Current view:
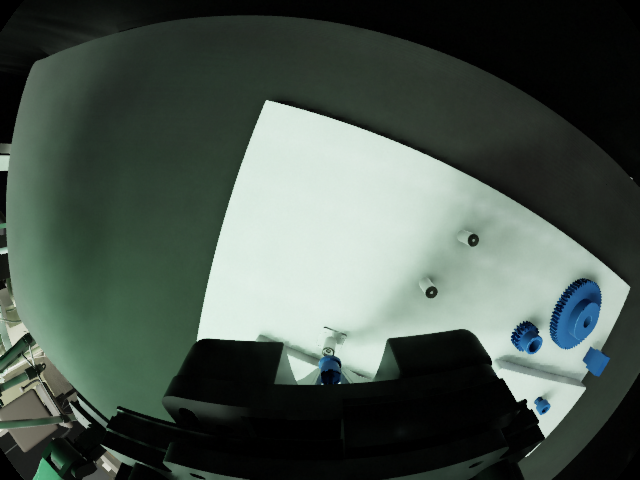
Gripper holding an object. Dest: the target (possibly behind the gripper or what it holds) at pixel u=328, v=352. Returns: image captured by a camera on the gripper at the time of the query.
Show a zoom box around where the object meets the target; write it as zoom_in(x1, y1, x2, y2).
zoom_in(270, 330, 370, 430)
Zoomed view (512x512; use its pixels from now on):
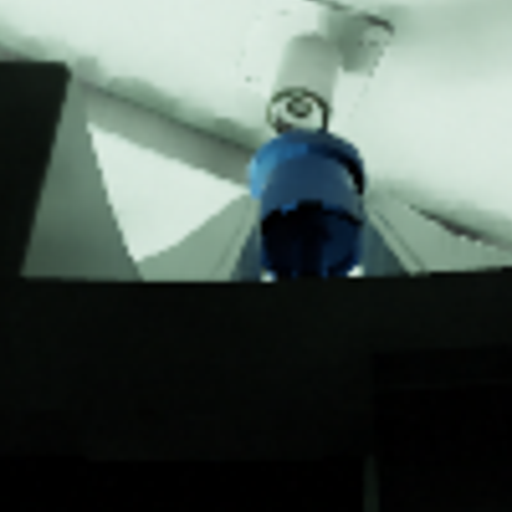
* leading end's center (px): (307,171)
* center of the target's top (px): (297,116)
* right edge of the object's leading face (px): (365,177)
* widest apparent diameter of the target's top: 66 px
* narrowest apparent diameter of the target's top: 53 px
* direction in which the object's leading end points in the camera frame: [0.02, -0.18, 0.98]
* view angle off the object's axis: 37 deg
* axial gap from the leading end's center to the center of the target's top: 6.6 mm
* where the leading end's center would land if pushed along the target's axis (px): (313,142)
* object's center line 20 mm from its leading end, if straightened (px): (287,270)

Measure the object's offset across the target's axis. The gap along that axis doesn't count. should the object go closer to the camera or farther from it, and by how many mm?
closer to the camera, 3.5 mm

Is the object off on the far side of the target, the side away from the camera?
Yes

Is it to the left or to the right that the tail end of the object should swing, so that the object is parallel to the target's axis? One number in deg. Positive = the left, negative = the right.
8

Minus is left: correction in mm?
-2.8 mm

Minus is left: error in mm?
2.8 mm
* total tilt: 8 deg
